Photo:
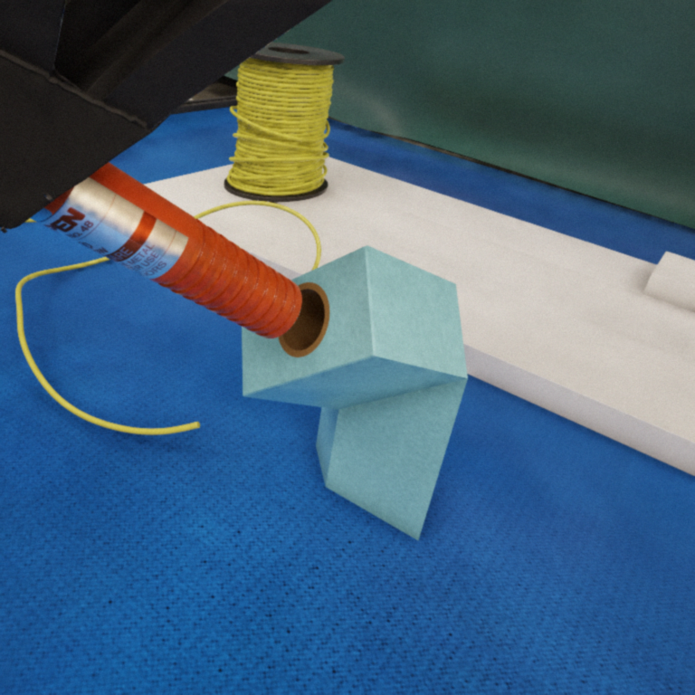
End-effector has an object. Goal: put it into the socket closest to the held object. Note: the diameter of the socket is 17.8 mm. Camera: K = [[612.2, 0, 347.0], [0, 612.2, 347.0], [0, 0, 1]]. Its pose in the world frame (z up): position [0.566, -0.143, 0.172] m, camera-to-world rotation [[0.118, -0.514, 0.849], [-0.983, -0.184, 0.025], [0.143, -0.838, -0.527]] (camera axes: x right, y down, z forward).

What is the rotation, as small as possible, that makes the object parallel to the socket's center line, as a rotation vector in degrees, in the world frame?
[-9, -8, 0]

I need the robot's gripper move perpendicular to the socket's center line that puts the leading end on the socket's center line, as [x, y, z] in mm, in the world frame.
[1.1, 1.8, -1.4]

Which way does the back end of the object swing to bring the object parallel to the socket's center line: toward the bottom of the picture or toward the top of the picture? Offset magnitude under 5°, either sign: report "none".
down

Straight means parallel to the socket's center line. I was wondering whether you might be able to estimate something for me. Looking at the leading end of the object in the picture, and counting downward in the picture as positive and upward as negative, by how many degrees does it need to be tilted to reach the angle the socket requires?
-11°

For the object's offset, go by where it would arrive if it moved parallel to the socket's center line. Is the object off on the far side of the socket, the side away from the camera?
No

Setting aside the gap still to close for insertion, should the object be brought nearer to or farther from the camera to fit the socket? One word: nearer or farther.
farther

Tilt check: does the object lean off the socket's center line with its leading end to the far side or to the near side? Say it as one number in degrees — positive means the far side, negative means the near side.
4

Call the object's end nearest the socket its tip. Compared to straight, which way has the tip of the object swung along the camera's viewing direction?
Away from the camera
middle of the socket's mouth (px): (302, 319)
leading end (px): (279, 310)
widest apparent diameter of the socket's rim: 62 px
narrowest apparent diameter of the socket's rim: 41 px
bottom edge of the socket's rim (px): (294, 349)
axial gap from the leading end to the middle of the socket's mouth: 10.8 mm
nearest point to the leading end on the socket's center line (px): (273, 311)
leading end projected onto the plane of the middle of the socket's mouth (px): (308, 318)
